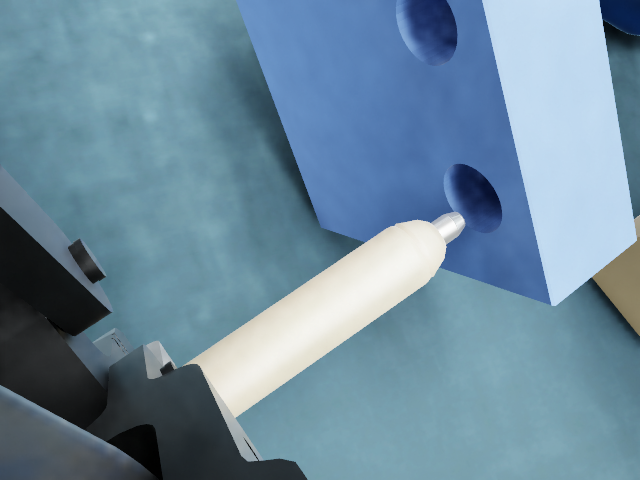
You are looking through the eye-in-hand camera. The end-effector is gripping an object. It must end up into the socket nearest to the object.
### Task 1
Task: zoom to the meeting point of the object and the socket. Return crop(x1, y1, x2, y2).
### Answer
crop(230, 30, 580, 380)
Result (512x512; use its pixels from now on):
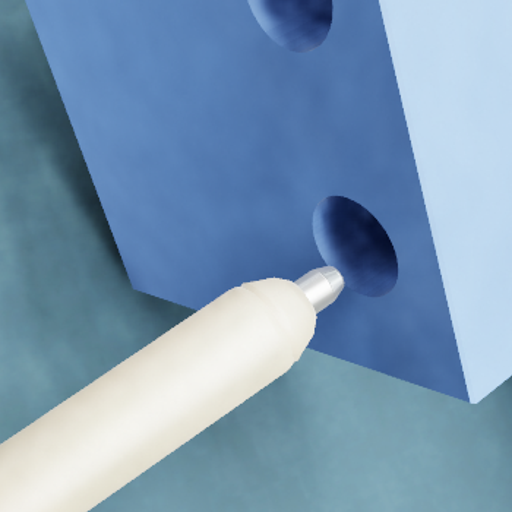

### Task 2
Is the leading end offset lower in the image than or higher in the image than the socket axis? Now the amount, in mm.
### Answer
Lower, 1.9 mm

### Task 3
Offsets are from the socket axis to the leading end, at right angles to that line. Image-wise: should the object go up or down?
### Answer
Up

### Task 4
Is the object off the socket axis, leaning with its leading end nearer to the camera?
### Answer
Yes

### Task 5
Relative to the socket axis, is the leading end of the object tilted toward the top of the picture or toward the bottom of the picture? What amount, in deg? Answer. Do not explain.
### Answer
Up, 1 degree

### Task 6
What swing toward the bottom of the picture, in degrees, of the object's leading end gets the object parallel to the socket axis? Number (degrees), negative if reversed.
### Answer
+1

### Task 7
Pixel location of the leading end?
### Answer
(337, 275)

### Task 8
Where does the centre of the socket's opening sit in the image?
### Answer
(353, 247)

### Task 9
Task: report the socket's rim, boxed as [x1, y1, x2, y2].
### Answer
[312, 195, 398, 296]

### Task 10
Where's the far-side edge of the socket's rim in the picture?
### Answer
(327, 265)

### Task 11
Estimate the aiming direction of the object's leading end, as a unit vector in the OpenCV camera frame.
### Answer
[0.82, -0.54, 0.19]

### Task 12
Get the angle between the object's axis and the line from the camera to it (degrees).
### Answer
69 degrees

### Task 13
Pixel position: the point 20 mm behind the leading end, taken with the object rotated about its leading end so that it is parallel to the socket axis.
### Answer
(224, 351)
